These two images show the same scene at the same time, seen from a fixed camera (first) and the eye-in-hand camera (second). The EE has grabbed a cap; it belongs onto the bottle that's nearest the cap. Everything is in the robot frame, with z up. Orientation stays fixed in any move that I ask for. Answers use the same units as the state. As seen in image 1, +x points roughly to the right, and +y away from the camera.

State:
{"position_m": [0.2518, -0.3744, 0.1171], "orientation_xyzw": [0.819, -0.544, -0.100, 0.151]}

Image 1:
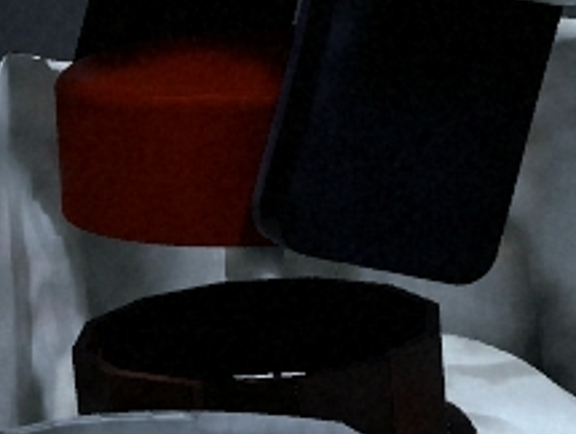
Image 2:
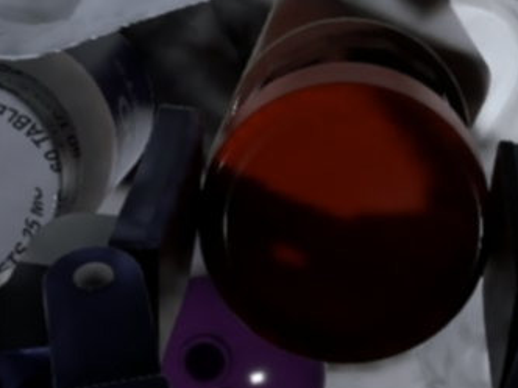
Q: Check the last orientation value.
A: [0.819, -0.544, -0.100, 0.151]
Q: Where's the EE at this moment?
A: [0.2518, -0.3744, 0.1171]
